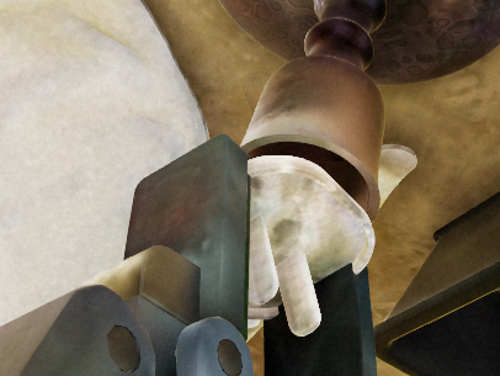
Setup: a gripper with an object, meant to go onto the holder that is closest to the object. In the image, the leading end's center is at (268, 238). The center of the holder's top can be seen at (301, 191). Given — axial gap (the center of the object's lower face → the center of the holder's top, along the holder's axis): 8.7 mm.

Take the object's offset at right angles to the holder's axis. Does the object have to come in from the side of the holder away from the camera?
Yes
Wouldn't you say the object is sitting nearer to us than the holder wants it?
No
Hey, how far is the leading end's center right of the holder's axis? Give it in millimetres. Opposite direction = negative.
-3.6
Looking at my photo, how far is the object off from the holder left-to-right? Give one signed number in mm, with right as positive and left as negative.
-3.6 mm
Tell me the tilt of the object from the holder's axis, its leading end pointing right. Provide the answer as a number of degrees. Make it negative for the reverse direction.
-21
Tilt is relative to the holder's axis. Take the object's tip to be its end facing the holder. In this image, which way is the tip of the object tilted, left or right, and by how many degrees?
Left, 21 degrees
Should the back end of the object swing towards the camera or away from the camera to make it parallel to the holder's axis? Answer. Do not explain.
away
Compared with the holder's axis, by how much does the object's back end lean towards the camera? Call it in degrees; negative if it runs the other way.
+11
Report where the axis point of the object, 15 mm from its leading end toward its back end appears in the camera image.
(282, 299)
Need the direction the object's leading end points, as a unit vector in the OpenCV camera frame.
[-0.16, -0.72, 0.67]
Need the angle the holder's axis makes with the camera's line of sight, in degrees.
49°
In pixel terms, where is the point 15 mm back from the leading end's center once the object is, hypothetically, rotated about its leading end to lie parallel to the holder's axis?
(248, 304)
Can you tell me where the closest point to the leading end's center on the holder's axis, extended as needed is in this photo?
(292, 227)
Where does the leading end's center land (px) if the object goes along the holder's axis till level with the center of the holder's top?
(278, 203)
